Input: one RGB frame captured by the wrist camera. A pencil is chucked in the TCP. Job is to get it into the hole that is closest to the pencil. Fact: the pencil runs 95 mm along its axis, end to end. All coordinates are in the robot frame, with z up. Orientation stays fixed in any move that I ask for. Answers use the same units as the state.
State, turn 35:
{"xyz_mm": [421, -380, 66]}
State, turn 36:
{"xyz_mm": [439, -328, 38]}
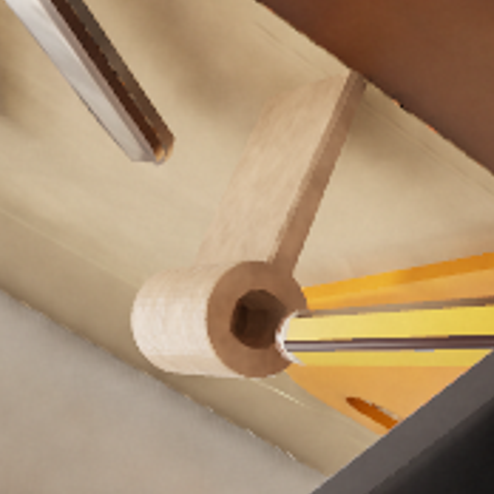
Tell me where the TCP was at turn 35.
[421, -380, 66]
